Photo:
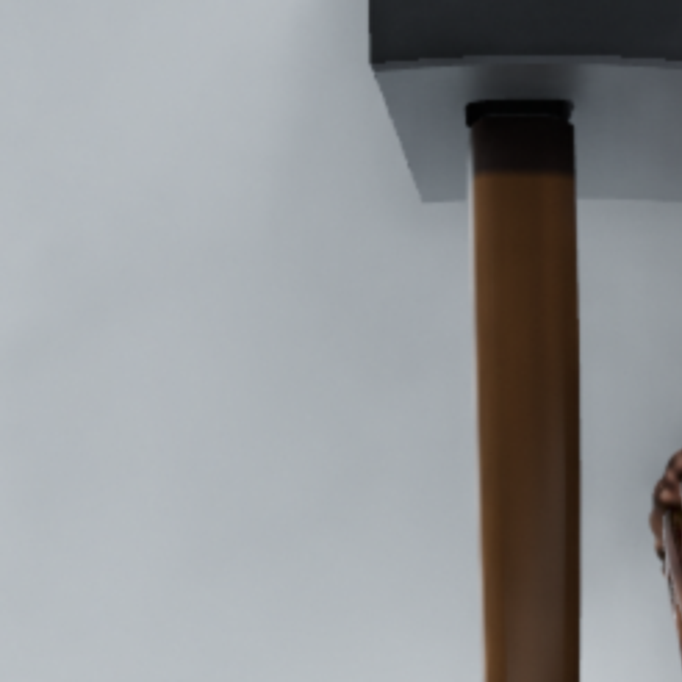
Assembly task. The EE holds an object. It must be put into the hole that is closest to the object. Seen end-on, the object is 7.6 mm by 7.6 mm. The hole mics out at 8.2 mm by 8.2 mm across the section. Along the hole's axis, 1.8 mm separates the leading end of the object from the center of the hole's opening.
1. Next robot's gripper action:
Swing the object's rear end 4° away from the viewer, pivoting on its leading end. Twist it 5° anticlockwise, as seen from its rear end. Move the object 2.3 mm away from the viewer. Then guide it straight in.
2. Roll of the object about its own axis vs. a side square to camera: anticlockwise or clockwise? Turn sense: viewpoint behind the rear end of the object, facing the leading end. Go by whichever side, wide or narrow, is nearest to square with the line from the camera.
Clockwise
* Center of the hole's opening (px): (518, 115)
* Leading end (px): (519, 127)
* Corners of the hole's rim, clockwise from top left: (464, 100), (576, 99), (566, 129), (466, 131)
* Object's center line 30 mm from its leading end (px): (526, 498)
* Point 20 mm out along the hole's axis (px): (527, 348)
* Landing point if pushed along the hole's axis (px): (518, 106)
